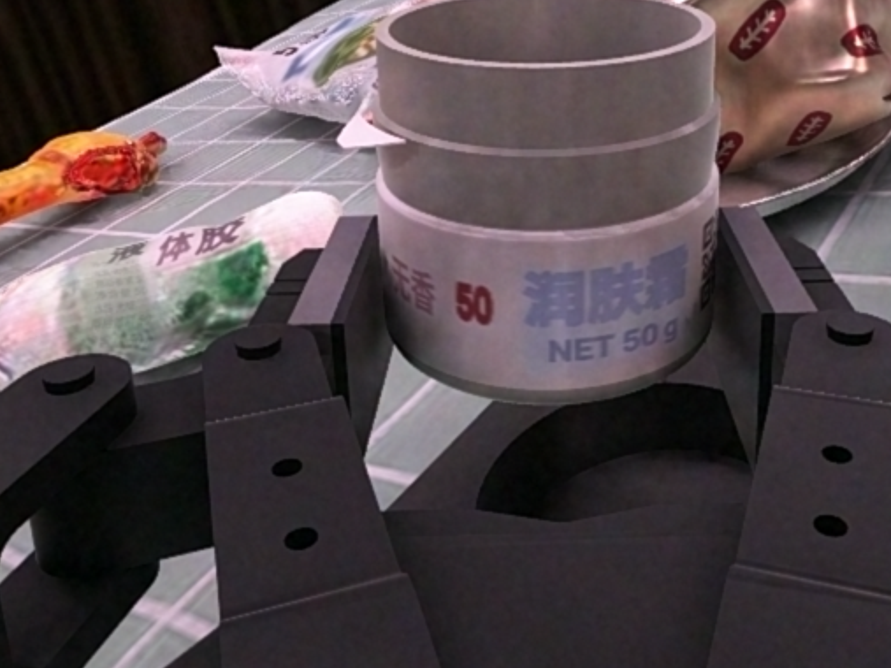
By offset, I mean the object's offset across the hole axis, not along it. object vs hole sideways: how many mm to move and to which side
6.1 mm, right
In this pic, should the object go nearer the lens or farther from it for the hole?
Nearer
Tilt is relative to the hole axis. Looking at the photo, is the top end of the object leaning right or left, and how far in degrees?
Right, 13°
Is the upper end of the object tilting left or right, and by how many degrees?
Right, 13 degrees
